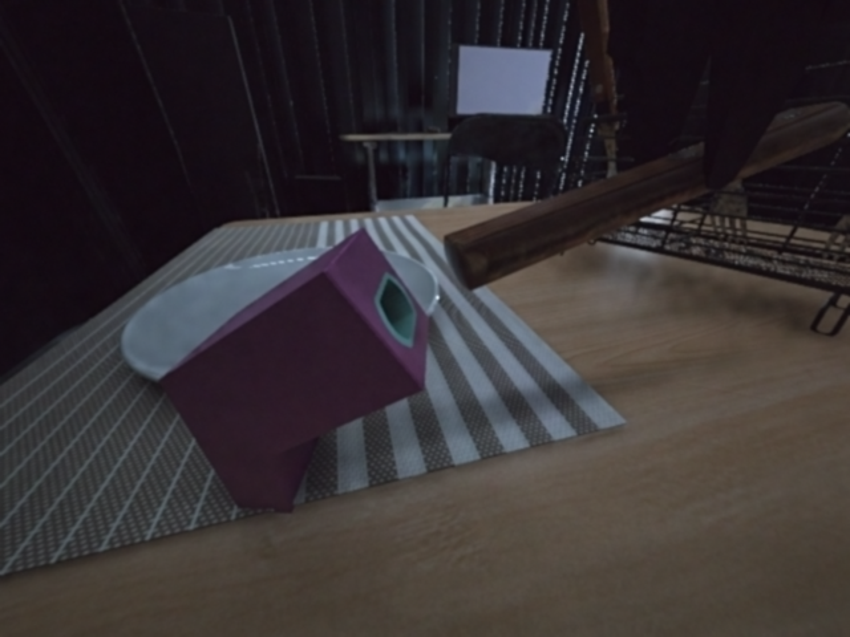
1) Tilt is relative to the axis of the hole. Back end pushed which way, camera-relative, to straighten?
Toward the camera.
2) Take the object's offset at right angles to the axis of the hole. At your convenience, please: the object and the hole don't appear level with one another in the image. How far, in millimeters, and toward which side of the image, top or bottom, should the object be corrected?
Toward the bottom, 3.2 mm
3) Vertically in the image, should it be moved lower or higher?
Lower
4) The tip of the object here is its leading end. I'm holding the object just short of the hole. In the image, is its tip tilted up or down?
Up
